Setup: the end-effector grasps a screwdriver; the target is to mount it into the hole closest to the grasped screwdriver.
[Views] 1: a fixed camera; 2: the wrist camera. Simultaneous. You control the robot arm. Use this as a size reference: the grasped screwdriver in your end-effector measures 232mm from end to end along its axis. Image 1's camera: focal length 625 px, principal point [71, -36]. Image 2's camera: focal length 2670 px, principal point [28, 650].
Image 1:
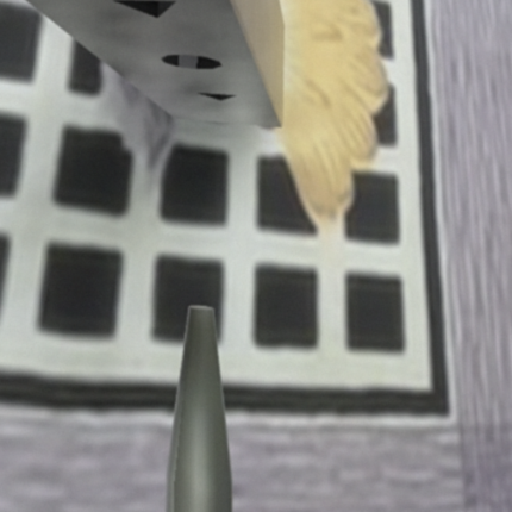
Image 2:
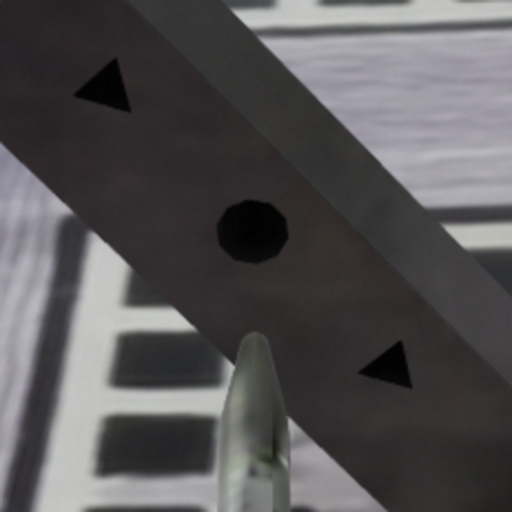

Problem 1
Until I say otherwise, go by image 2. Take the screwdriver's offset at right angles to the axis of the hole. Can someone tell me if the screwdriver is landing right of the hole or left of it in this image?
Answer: It's landing right of it.
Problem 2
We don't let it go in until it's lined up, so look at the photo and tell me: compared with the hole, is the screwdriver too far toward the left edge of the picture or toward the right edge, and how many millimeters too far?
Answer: Toward the right edge, 1.4 mm
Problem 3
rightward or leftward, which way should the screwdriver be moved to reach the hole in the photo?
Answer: leftward
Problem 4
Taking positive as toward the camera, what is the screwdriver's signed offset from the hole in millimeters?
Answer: +2.7 mm
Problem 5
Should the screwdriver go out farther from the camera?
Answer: Yes
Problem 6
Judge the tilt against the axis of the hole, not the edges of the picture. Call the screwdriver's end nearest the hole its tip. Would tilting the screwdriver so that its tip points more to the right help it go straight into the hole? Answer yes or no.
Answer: yes
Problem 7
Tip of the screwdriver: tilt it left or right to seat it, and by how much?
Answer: Right by 2°
